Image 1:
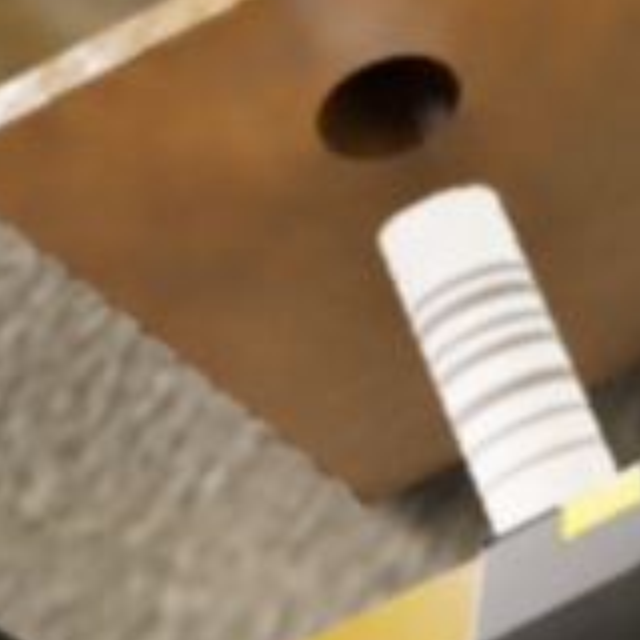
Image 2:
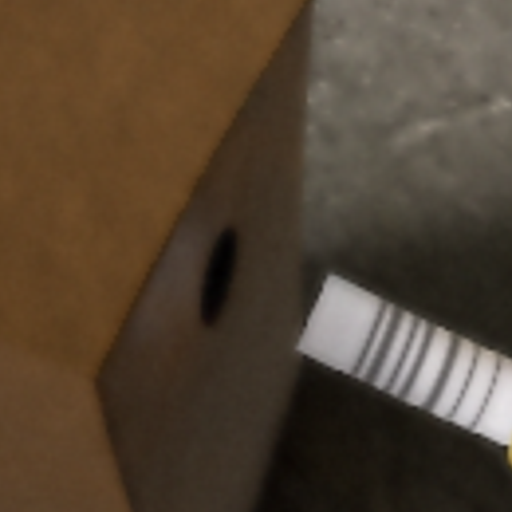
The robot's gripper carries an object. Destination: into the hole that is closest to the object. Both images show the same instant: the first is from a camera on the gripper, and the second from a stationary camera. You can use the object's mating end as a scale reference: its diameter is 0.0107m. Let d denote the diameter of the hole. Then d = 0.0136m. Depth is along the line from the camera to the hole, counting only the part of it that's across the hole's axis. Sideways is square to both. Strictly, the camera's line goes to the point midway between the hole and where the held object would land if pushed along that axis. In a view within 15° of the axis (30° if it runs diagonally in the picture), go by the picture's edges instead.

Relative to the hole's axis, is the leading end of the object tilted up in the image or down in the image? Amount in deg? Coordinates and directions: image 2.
up, 11°

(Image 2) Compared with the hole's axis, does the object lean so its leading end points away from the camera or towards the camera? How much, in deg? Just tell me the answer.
towards, 10°

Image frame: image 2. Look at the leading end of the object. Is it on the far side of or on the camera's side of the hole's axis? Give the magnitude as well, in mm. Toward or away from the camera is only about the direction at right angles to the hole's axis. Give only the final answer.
far side, 1 mm
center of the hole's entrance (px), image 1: [389, 109]
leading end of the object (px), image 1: [438, 219]
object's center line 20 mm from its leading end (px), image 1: [525, 427]
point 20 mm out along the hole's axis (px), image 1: [462, 276]
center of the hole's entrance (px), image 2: [219, 276]
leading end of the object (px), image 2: [313, 310]
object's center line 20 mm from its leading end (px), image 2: [455, 379]
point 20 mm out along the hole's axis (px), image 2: [365, 321]
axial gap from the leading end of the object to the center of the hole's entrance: 13 mm
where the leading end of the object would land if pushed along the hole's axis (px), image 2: [219, 281]
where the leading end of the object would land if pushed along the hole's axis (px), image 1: [392, 114]

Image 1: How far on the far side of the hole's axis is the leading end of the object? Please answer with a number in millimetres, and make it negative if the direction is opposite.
+1
